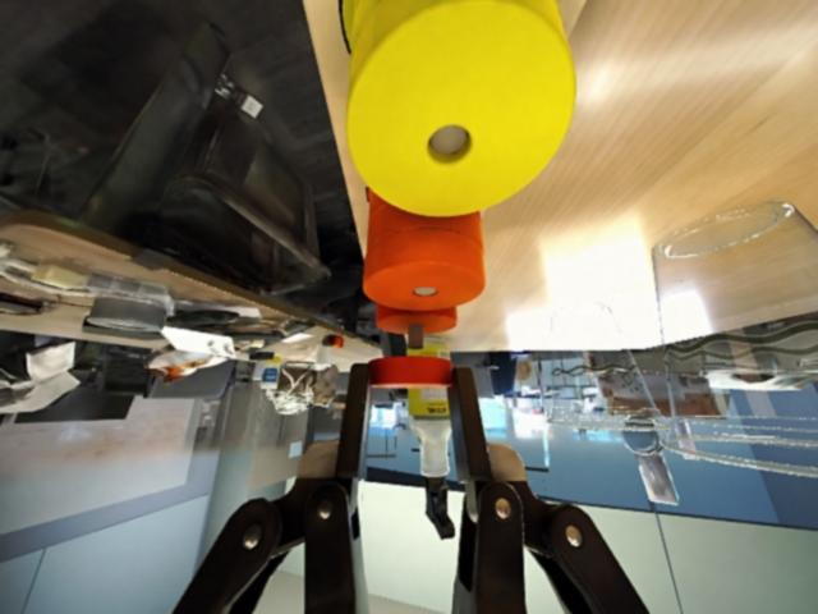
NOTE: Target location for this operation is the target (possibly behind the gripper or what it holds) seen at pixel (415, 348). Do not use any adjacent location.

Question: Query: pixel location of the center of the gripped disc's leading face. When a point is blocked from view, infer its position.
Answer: (410, 362)
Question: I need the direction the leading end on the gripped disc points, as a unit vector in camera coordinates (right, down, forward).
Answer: [0.00, -0.94, 0.33]
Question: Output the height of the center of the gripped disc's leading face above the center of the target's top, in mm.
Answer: 5.7 mm
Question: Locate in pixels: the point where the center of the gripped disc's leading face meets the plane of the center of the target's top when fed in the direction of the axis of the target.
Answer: (409, 349)
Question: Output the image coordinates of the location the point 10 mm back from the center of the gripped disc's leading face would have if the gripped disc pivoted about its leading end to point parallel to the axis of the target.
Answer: (410, 385)
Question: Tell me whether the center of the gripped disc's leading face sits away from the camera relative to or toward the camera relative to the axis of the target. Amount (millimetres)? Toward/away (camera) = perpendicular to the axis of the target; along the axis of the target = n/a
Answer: Can't tell exactly from this view: probably between 8.0 mm toward and 6.0 mm away. I'd look again from closer, or from another side.
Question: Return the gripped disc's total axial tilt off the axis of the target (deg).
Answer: 1°
